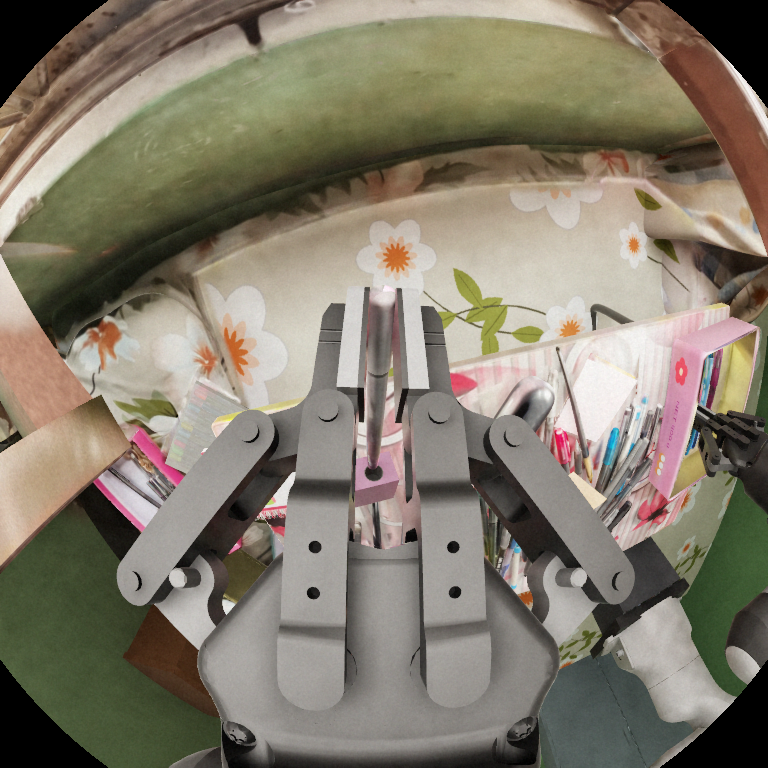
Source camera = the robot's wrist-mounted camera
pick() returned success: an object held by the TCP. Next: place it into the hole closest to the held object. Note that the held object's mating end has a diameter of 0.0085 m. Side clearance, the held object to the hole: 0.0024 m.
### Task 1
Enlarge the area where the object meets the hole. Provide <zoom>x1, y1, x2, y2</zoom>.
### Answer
<zoom>330, 410, 430, 510</zoom>
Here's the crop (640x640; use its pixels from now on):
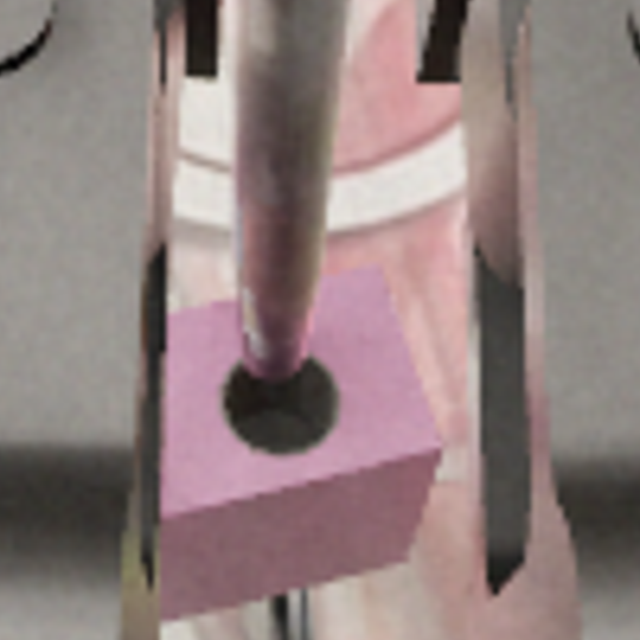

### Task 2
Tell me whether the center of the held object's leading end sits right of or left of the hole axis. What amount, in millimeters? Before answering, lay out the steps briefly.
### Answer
Leading end at (272, 355), hole at (280, 401)
Gap along the axis ≈ 11.3 mm
Pushed straight in, it lands at (267, 393)
Its miss has a component of 13.7 px left
Scale that way ≈ 8.49 px/mm
Offset = 13.7 / 8.49 = 1.6 mm
Answer: 1.6 mm left

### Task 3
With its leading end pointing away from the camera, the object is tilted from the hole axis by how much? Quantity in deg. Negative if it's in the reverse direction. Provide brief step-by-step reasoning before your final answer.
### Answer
If it were straight, the object would be seen about 24° from end-on
It's seen about 19° from end-on
Its tail end leans 24 - 19 = 5° toward the camera, so its leading end points away from the camera
Answer: +5

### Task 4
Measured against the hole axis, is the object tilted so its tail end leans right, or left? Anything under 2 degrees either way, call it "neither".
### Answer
neither

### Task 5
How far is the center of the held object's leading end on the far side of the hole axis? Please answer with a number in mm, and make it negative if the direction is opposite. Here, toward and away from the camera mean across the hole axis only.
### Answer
+0.8

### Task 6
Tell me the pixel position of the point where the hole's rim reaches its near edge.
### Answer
(273, 452)

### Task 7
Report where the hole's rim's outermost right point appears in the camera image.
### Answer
(336, 408)

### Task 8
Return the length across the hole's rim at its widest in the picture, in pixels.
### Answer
113

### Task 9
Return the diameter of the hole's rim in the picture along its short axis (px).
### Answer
102

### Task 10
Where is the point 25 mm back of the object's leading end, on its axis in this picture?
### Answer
(276, 275)

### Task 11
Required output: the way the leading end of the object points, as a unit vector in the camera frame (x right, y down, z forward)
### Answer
[-0.05, 0.55, 0.83]

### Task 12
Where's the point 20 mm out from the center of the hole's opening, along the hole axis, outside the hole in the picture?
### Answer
(290, 332)

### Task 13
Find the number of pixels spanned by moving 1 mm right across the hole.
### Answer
8.5

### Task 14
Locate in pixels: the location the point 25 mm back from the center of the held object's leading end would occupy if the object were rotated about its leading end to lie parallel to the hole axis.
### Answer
(284, 258)

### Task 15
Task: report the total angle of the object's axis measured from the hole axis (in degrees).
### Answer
5
